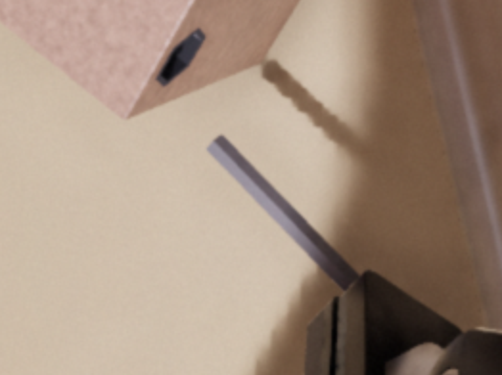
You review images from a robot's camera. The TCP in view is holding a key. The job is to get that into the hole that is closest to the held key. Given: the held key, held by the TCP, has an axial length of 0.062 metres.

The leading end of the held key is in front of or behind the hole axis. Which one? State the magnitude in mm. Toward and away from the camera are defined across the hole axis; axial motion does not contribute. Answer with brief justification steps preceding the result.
Leading end at [214, 142], hole at [181, 57]
Gap along the axis ≈ 10.8 mm
Pushed straight in, it lands at [168, 106]
Its miss has a component of 19.7 px away from the viewer
Scale that way ≈ 1.66 px/mm
Offset = 19.7 / 1.66 = 11.9 mm
Answer: Behind, 11.9 mm

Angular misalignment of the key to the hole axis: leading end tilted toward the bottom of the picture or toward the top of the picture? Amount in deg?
Up, 8°

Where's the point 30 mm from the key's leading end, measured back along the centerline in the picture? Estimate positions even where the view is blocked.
[333, 265]

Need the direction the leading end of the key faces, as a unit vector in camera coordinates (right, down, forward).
[-0.69, -0.70, 0.20]

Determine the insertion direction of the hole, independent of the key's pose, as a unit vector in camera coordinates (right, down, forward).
[-0.78, -0.60, 0.18]

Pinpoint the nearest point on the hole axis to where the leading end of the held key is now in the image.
[231, 96]

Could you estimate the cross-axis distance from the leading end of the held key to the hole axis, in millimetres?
14.3 mm
